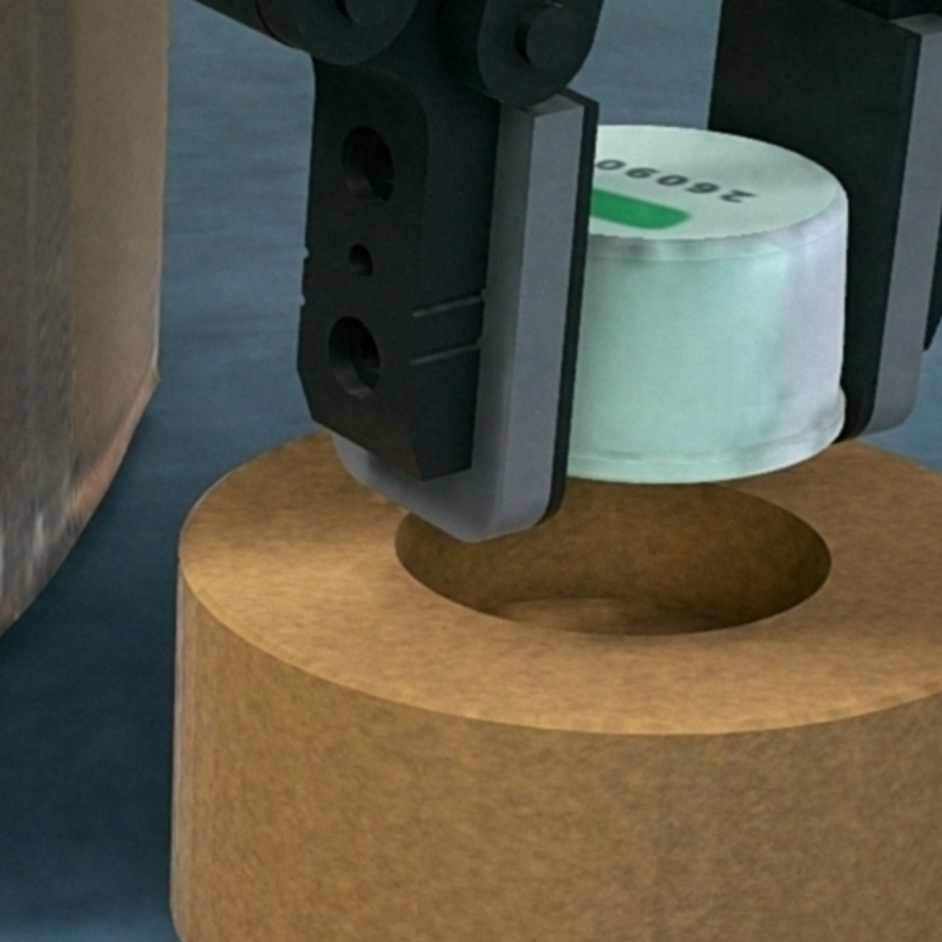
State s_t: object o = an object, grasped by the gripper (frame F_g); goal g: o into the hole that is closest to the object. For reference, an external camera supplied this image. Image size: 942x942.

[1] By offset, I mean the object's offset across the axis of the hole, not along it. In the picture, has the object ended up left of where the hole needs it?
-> No
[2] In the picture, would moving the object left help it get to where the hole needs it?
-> Yes
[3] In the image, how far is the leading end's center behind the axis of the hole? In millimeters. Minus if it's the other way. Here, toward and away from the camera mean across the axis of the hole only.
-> -2.4
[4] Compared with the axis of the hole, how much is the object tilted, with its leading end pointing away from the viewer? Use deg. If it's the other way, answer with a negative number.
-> -1
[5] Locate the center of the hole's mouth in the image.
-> (613, 549)
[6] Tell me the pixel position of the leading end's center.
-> (639, 413)
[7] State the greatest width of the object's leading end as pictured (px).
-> 408
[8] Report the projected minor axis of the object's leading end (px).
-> 141
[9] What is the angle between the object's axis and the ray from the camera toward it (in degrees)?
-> 70
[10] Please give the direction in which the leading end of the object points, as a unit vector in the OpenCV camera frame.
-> [-0.05, 0.94, 0.33]
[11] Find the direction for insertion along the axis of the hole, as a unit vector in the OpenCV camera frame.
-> [-0.05, 0.94, 0.34]
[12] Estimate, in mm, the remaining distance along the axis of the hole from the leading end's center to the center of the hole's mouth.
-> 13.2 mm
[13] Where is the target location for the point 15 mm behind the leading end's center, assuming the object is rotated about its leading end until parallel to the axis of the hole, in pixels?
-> (648, 241)
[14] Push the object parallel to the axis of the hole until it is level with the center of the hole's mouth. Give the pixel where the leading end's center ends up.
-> (631, 561)
